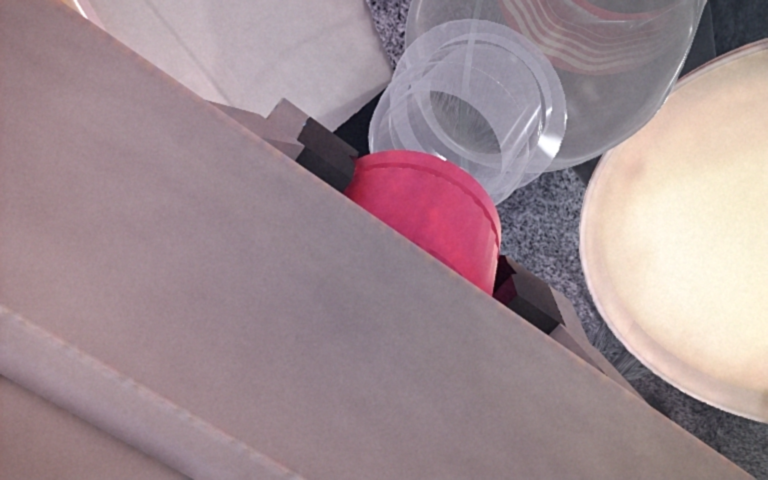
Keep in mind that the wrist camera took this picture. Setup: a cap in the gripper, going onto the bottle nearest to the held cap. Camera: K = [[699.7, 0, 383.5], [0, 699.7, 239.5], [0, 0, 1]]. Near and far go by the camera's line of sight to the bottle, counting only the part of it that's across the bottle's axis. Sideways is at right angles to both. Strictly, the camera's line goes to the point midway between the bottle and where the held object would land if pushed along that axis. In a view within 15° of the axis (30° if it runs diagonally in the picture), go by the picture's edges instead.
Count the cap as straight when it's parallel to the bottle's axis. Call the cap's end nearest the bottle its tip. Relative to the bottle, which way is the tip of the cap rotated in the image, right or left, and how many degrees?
Left, 13 degrees
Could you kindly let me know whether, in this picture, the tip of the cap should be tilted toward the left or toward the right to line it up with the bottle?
The tip should be tilted toward the right.
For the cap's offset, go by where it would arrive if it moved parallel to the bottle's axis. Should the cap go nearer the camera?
Yes
